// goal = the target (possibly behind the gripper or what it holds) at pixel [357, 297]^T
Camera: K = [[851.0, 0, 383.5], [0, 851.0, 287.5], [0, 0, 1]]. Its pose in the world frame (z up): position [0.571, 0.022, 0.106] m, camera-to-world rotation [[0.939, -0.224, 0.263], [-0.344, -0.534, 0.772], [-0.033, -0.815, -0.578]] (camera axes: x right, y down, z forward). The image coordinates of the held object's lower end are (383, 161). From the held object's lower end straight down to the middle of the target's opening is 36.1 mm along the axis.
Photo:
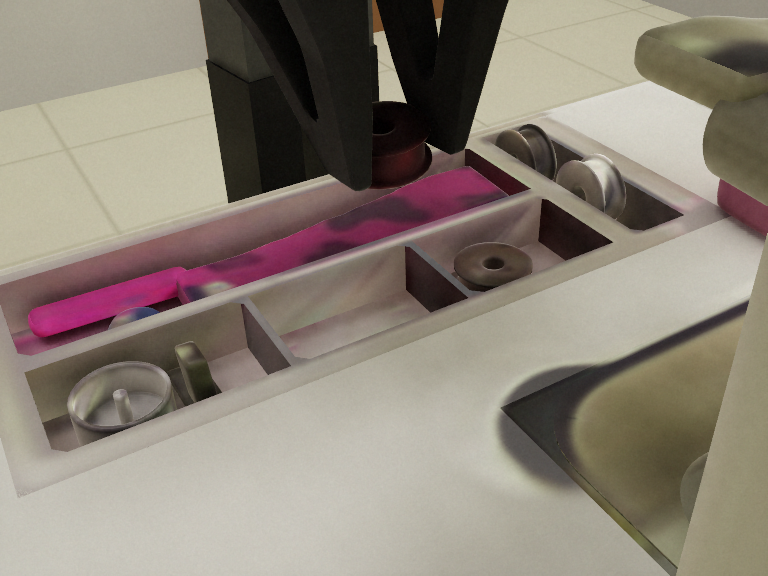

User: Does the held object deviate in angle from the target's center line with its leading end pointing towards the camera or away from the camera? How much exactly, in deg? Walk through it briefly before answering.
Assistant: Leading end at (383, 161)
10 mm back along its center line: (380, 120)
If it were straight, that would be at (382, 117)
The difference has a component of 2.3 px towards the camera
At about 2.04 px/mm, that's 2.3 / 2.04 = 1.1 mm
Its top leans asin(1.1 / 10) = 6° that way, so its leading end points away from the camera
Answer: 6° away
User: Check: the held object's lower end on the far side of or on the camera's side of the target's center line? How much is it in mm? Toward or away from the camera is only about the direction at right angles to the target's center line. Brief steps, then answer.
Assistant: Leading end at (383, 161), target at (357, 297)
Gap along the axis ≈ 36.1 mm
Pushed straight in, it lands at (388, 299)
Its miss has a component of 3.4 px towards the camera
Scale that way ≈ 2.48 px/mm
Offset = 3.4 / 2.48 = 1.4 mm
Answer: 1.4 mm to the camera's side
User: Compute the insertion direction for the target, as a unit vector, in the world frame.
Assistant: [0.00, 0.00, -1.00]
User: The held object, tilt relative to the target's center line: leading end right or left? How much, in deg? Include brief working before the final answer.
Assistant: Leading end at (383, 161)
10 mm back along its center line: (380, 120)
If it were straight, that would be at (382, 117)
The difference has a component of 2.2 px left
At about 4.89 px/mm, that's 2.2 / 4.89 = 0.4 mm
Its top leans asin(0.4 / 10) = 2° that way, so its leading end points right
Answer: 2° right
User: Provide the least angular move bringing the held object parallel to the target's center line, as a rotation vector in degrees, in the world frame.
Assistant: [-5, 5, 0]
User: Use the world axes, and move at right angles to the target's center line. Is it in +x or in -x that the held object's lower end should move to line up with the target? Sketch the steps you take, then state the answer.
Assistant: Move right ≈ -7.4 mm, along [0.95, -0.31, 0.00]
Move away from the camera ≈ 1.4 mm, along [0.31, 0.95, 0.00]
x: -7.4 × 0.95 + 1.4 × 0.31 = -6.6 mm
Answer: -x
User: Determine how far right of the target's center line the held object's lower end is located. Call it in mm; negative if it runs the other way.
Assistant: +7.4
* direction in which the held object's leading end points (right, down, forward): [0.07, 0.74, 0.67]
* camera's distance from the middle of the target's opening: 20.2 cm
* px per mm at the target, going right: 4.2
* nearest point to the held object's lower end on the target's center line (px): (348, 159)
